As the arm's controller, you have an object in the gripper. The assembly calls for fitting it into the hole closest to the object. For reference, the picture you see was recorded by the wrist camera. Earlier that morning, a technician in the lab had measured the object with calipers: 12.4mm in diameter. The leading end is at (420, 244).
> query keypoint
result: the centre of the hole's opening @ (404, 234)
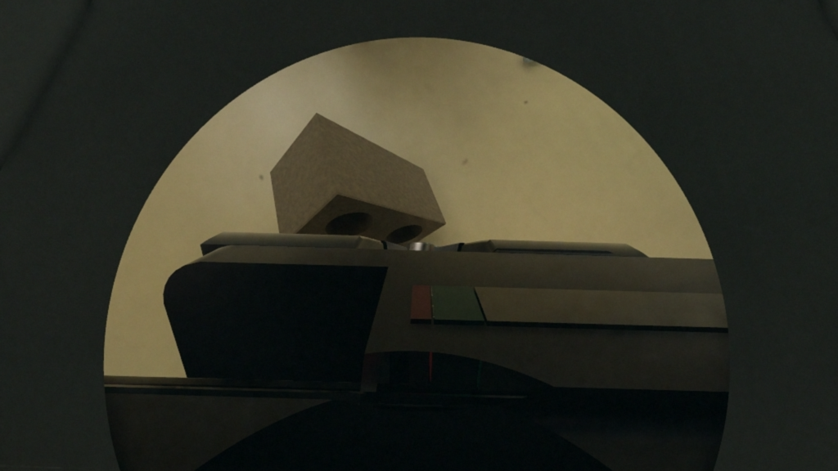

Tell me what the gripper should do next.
Tilt the object's back end 21° right and 12° towards the camera, pivoting on its leading end. Shift the object 5.3 mm left. Then slide it straight in.
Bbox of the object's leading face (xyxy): [405, 242, 434, 245]
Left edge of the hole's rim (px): (385, 241)
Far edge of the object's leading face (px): (421, 245)
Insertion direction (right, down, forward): [-0.32, -0.87, 0.36]
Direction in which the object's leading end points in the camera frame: [0.02, -0.99, 0.16]
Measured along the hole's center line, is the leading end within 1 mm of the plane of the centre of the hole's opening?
No
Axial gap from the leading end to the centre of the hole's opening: 7.1 mm
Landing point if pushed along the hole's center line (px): (415, 229)
